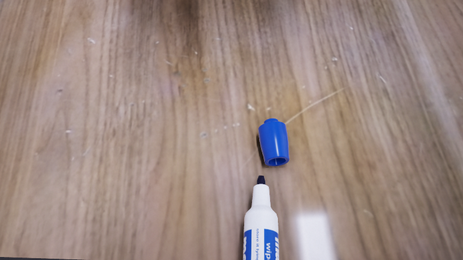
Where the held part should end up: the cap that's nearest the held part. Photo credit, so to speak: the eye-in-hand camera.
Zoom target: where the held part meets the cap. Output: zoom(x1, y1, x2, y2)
zoom(210, 140, 310, 240)
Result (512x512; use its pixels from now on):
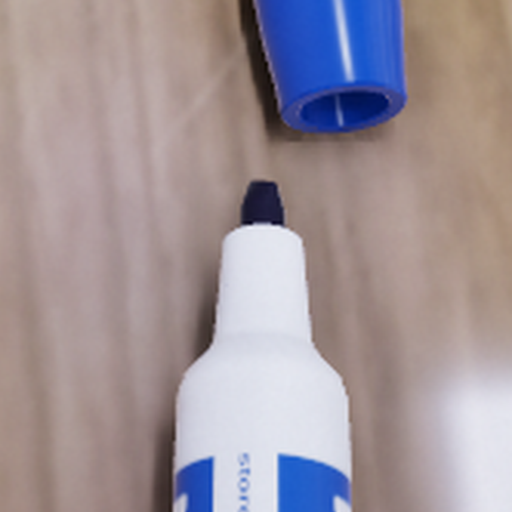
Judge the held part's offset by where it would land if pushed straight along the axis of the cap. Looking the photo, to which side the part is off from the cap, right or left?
Left
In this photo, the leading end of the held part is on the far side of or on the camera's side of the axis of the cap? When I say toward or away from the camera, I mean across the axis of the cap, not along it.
camera's side
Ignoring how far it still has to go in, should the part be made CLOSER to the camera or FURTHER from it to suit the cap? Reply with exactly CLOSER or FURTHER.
FURTHER
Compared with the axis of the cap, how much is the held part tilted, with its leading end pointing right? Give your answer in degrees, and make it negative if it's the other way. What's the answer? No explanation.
6
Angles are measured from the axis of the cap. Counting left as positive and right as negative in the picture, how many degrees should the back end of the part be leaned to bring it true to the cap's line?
-6°
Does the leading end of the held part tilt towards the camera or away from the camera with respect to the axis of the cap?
away
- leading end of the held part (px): (258, 175)
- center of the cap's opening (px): (344, 110)
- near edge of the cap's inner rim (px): (343, 92)
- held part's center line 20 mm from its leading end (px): (257, 338)
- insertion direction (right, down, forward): [-0.08, -0.88, 0.47]
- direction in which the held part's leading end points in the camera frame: [0.05, -0.81, 0.59]
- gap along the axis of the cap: 9.4 mm
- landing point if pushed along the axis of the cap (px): (248, 100)
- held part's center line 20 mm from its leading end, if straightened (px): (279, 346)
